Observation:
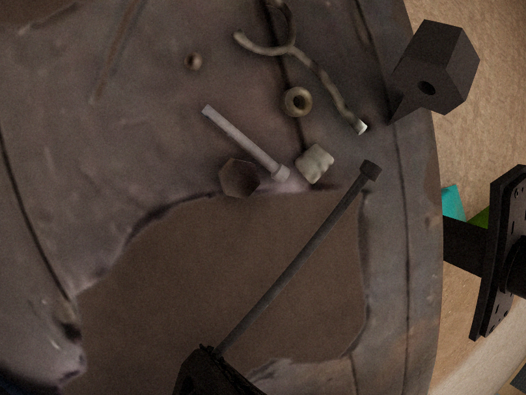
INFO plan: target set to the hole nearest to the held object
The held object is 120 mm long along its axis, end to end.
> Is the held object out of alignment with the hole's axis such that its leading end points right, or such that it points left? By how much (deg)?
4.2 degrees right
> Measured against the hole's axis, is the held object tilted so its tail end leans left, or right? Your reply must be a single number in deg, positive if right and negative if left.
-4.2
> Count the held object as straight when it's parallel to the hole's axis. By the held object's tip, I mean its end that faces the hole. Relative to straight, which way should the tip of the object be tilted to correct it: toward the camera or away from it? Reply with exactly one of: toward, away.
away
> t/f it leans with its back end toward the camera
false
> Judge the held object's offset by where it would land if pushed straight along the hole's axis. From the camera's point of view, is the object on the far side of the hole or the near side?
The near side
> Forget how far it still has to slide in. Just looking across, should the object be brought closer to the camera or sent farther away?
farther away
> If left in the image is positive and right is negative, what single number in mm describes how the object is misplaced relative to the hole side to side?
+4 mm
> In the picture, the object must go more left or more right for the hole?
More right
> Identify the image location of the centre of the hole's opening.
(426, 88)
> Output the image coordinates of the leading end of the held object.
(373, 164)
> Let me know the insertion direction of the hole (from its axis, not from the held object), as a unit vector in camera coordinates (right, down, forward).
[0.56, -0.82, 0.08]
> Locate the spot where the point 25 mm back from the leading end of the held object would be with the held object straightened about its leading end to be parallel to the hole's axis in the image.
(335, 226)
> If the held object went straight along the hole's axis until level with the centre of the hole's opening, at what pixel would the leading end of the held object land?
(421, 76)
